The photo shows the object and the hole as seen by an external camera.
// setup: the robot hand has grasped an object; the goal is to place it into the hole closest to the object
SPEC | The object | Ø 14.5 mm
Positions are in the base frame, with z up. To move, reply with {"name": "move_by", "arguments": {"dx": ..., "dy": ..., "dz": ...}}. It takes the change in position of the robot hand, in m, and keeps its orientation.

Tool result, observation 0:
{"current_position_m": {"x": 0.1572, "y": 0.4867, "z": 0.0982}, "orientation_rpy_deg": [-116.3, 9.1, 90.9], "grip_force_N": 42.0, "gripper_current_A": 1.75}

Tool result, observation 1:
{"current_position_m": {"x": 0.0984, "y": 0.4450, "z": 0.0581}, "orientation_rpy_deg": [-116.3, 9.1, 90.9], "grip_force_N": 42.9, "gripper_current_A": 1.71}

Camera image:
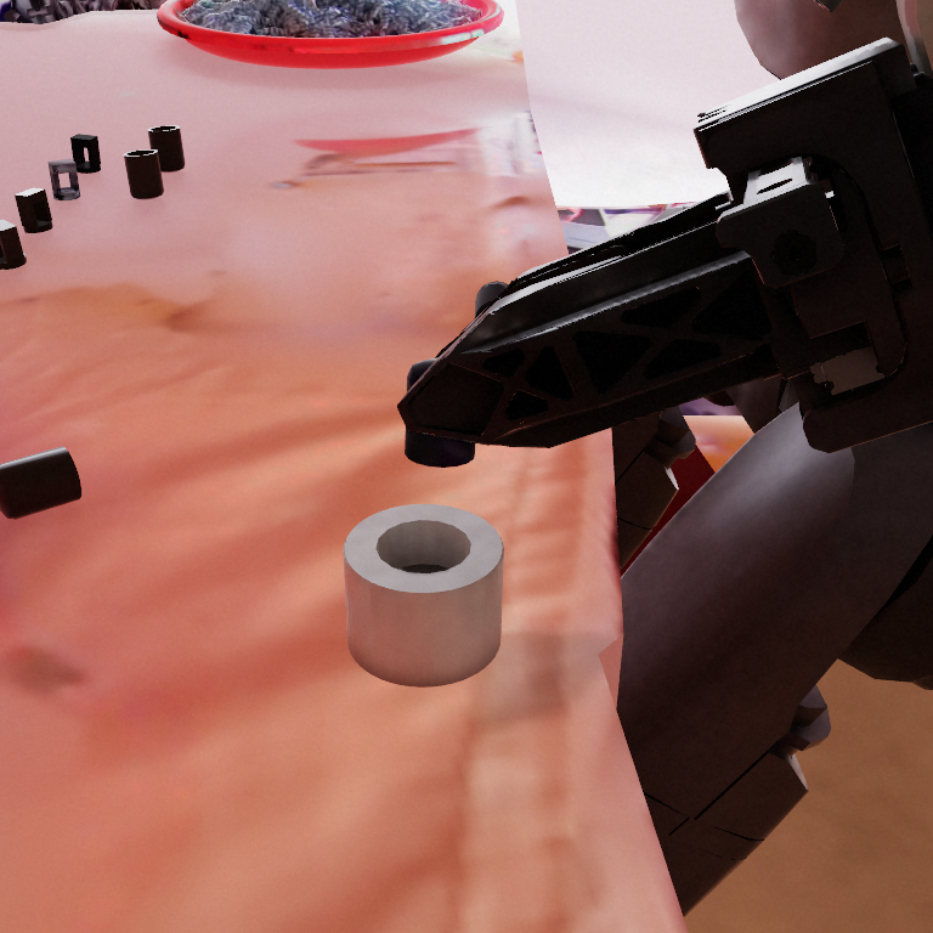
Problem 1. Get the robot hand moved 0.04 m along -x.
{"name": "move_by", "arguments": {"dx": -0.0400, "dy": 0.0000, "dz": 0.0000}}

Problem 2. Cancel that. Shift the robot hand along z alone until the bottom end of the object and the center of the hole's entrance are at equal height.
{"name": "move_by", "arguments": {"dx": 0.0000, "dy": 0.0000, "dz": -0.0225}}

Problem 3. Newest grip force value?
42.9 N
